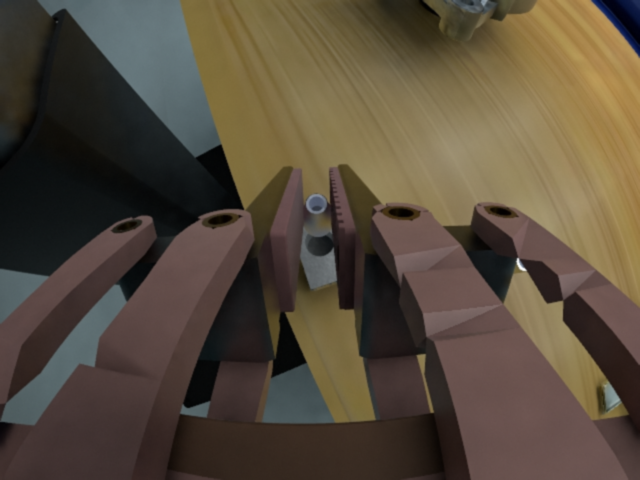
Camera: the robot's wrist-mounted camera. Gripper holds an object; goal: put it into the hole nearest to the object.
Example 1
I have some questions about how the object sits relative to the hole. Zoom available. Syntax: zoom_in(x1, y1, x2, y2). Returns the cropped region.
zoom_in(280, 180, 380, 280)
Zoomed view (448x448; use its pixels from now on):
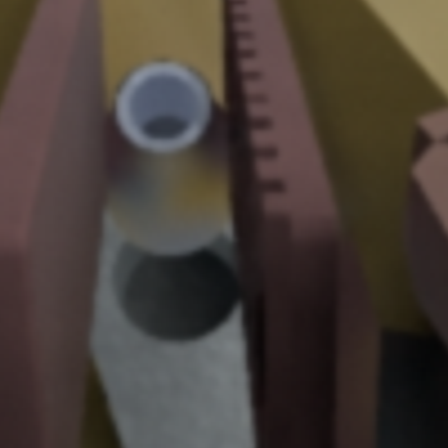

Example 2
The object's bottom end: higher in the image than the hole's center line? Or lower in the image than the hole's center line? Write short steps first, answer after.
Leading end at (171, 192), hole at (178, 277)
Gap along the axis ≈ 20.5 mm
Pushed straight in, it lands at (179, 240)
Its miss has a component of 37.0 px toward the top of the picture
Scale that way ≈ 9.37 px/mm
Offset = 37.0 / 9.37 = 3.9 mm
Answer: Higher

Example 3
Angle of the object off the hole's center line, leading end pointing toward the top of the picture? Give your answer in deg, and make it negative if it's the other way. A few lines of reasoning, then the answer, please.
Leading end at (171, 192)
20 mm back along its center line: (165, 126)
If it were straight, that would be at (160, 127)
The difference has a component of 1.0 px toward the top of the picture
At about 12.64 px/mm, that's 1.0 / 12.64 = 0.1 mm
Its back end leans asin(0.1 / 20) = 0° that way
Answer: 0

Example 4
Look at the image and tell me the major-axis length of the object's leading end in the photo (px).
131 px

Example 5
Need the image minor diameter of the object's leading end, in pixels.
125 px

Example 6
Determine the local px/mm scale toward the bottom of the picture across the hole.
9.4

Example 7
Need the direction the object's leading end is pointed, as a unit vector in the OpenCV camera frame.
[0.02, 0.19, 0.98]

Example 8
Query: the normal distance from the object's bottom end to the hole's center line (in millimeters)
3.9 mm
